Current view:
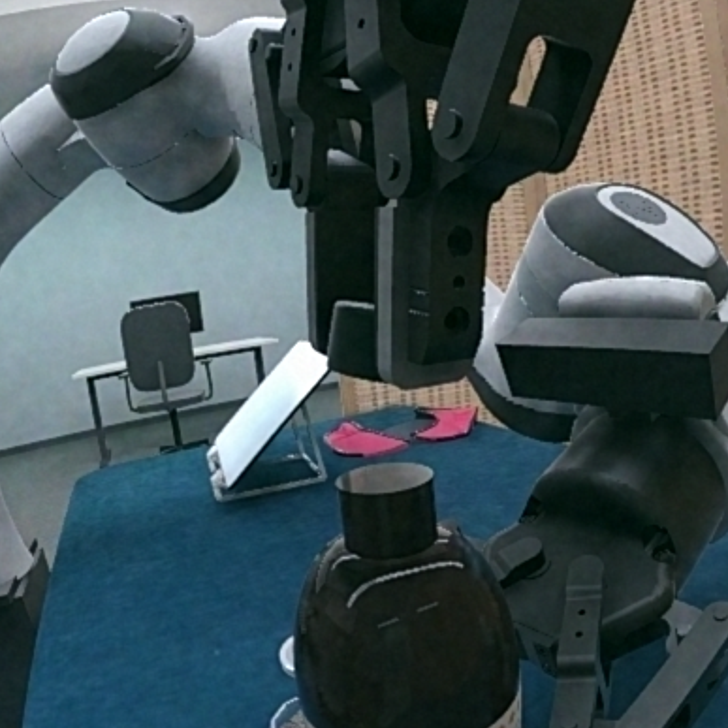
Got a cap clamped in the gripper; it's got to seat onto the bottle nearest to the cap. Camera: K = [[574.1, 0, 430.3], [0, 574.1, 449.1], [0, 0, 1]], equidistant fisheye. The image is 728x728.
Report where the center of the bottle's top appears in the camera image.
[384, 476]
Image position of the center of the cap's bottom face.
[382, 373]
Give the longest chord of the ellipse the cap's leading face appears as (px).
116 px
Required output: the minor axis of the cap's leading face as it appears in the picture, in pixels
18 px
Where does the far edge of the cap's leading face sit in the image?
[382, 365]
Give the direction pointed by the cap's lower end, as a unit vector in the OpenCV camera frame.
[-0.17, 0.95, 0.27]
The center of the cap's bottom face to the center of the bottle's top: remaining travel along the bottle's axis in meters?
0.0247 m
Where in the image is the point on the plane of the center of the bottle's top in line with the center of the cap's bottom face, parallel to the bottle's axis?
[393, 471]
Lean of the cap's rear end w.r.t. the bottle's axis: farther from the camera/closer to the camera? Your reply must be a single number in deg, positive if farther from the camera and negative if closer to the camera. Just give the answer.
-2
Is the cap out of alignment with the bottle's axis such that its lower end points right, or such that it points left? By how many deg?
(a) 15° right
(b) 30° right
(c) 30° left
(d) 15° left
d
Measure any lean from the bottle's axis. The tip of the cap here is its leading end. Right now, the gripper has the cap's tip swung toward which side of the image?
Left
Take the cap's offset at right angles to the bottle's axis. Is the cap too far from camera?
Yes
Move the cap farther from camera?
No
